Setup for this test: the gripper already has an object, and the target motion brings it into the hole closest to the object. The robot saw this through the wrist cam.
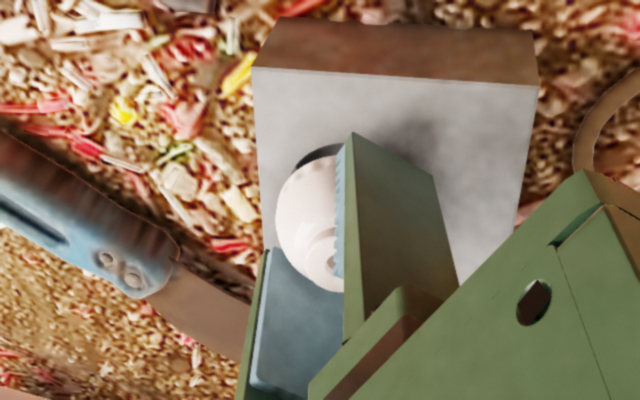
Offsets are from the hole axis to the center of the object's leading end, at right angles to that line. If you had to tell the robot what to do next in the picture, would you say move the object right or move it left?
I'd say move it right.

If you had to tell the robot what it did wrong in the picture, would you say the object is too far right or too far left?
I'd say it's too far left.

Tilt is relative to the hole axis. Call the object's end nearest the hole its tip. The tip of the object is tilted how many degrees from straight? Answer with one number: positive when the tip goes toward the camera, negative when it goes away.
-2.3°

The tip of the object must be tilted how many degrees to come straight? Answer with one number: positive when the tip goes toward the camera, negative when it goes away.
+2.3°

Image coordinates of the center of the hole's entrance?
(353, 201)

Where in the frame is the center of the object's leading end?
(342, 210)

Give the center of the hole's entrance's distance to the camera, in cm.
19.5 cm

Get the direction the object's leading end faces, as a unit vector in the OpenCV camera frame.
[0.04, -0.57, 0.82]

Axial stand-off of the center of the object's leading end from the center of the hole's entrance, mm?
4.5 mm

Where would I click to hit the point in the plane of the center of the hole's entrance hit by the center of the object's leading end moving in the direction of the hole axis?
(345, 200)

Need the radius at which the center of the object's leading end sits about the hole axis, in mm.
2.2 mm
